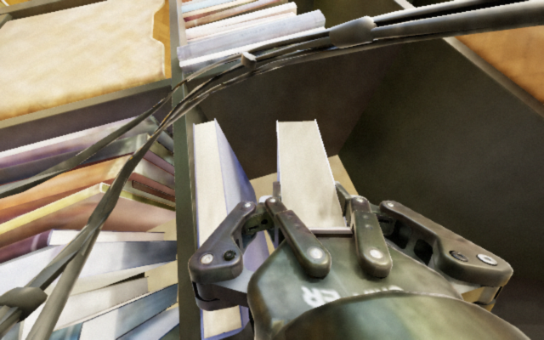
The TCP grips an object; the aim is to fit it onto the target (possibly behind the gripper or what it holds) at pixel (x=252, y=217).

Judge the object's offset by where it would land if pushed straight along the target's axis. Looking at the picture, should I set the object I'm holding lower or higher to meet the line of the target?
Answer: higher
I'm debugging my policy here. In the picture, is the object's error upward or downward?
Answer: Downward
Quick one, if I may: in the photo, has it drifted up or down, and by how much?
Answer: Down, 21.1 mm
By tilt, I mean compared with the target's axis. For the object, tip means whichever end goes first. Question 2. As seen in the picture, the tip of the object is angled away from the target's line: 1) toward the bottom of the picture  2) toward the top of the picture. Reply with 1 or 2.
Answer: 2
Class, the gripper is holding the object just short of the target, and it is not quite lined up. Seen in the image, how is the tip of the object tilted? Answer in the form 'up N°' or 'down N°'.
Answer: up 14.9°
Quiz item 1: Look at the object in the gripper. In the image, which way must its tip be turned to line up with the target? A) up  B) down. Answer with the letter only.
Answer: B
